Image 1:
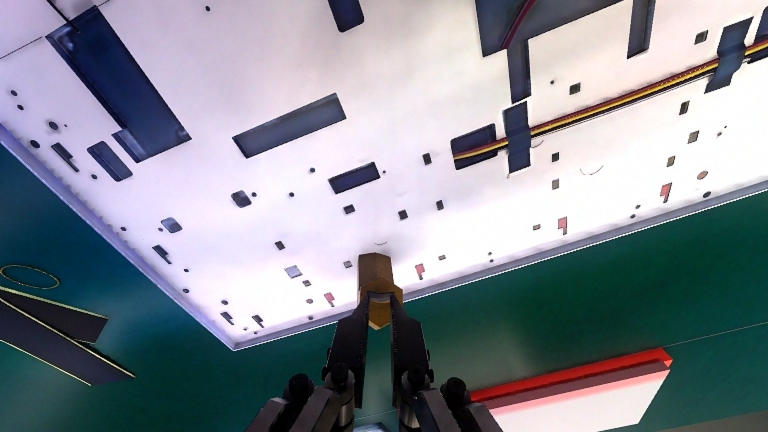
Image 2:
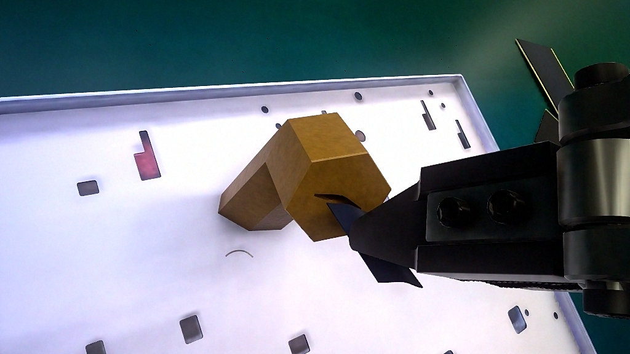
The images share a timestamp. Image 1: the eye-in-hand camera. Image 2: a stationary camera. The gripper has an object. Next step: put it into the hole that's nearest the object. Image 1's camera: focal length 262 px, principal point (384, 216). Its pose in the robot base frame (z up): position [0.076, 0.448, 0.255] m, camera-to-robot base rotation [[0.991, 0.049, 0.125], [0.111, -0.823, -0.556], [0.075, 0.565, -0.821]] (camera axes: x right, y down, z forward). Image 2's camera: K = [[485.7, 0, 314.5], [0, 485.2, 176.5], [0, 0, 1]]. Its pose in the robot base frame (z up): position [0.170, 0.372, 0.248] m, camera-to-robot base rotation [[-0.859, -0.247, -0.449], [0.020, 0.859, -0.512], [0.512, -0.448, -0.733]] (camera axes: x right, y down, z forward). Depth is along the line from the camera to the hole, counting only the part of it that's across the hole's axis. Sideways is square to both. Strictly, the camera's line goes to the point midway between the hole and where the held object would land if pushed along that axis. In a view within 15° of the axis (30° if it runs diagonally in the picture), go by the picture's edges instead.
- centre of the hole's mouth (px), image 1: (381, 301)
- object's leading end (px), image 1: (379, 300)
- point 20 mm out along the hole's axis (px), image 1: (385, 296)
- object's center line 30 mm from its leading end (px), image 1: (380, 293)
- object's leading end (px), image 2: (348, 206)
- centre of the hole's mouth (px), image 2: (339, 199)
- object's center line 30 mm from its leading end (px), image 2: (399, 279)
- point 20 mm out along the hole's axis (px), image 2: (364, 241)
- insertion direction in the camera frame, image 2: [-0.28, -0.51, 0.81]
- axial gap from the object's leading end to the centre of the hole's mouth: 3 mm
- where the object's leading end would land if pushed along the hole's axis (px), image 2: (344, 200)
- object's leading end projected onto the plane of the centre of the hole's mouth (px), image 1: (379, 301)

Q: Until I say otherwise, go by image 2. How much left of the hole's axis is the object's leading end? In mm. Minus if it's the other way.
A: -1

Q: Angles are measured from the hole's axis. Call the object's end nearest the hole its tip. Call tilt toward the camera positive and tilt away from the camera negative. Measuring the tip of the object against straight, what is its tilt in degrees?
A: +5°

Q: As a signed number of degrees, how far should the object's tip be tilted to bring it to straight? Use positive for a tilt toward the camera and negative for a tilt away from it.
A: -5°

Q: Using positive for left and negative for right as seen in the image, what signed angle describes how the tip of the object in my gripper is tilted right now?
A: 3°

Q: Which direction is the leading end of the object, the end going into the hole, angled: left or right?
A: left

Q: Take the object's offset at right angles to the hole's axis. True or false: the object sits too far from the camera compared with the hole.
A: True

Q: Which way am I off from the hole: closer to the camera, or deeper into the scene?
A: Deeper into the scene.
